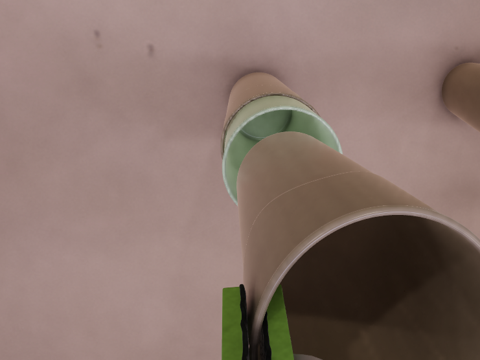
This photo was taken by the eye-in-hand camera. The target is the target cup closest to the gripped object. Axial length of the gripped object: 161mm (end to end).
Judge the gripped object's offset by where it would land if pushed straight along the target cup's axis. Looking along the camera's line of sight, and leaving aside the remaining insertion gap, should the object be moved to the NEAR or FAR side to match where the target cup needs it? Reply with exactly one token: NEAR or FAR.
FAR

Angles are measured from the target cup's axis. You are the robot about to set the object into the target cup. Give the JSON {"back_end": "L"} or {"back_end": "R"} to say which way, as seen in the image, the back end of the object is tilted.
{"back_end": "R"}

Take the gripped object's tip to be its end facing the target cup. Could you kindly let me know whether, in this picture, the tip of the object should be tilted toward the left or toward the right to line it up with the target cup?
The tip should be tilted toward the right.

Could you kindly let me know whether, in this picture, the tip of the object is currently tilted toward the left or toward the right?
The tip is tilted toward the left.

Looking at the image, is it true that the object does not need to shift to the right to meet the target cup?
No

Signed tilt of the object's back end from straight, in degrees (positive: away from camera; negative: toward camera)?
-3°

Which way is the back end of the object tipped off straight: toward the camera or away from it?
The back end is tipped toward the camera.

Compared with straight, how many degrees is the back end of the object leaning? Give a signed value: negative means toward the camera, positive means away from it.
-3°
